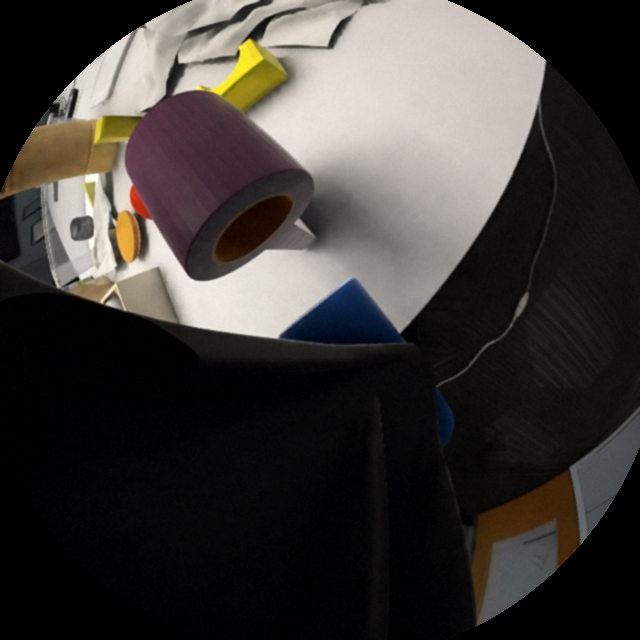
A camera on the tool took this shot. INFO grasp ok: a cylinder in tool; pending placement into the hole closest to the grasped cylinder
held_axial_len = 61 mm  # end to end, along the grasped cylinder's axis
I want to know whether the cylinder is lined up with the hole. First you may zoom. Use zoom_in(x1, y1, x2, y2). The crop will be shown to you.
zoom_in(170, 140, 420, 390)
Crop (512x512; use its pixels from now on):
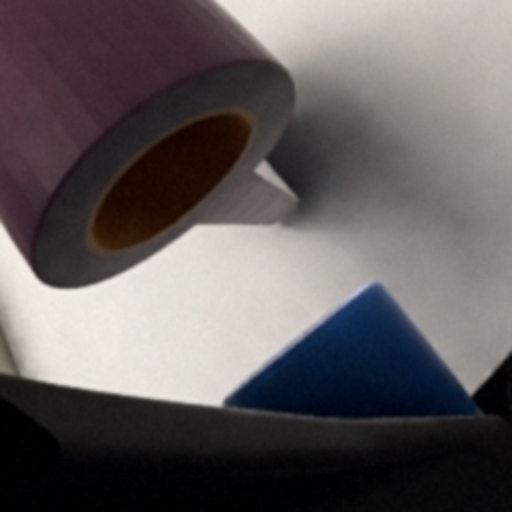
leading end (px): (295, 338)
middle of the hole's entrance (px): (173, 186)
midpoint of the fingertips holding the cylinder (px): (426, 473)
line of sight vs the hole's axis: 68 degrees
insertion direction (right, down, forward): [-0.63, -0.77, -0.08]
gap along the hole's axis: 0.0312 m
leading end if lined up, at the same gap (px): (296, 337)
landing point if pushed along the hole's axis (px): (167, 182)

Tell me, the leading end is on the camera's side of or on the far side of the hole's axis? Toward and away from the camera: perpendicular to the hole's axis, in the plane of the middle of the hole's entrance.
camera's side

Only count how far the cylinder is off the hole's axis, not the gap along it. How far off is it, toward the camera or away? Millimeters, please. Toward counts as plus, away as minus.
+3.0 mm
